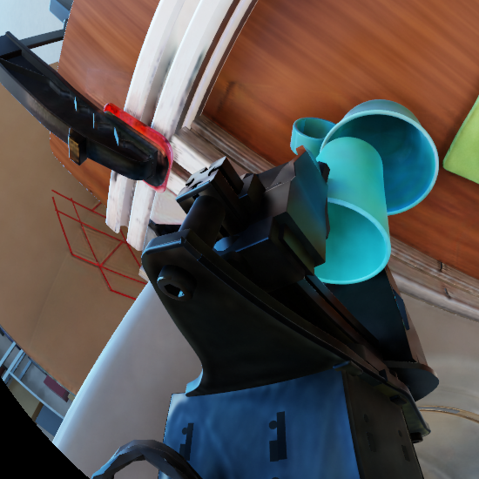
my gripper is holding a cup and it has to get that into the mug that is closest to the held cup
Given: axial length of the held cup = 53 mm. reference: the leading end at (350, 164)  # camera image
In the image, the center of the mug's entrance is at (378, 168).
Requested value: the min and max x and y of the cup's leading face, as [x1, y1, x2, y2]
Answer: [319, 135, 382, 191]

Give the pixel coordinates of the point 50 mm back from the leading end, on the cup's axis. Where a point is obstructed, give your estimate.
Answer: (329, 240)

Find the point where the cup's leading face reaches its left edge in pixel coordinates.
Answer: (319, 159)

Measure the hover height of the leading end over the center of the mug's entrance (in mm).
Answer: 4.1 mm

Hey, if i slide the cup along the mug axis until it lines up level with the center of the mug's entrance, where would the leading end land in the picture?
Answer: (351, 160)

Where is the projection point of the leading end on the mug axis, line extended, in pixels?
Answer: (378, 172)

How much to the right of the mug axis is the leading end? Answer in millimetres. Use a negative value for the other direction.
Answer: -13.2

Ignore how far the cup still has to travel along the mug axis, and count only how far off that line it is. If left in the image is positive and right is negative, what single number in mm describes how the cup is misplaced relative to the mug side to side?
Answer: +13.2 mm

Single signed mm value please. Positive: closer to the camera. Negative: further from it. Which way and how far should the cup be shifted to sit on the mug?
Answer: -1.9

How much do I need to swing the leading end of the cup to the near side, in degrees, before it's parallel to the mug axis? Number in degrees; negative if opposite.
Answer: -4
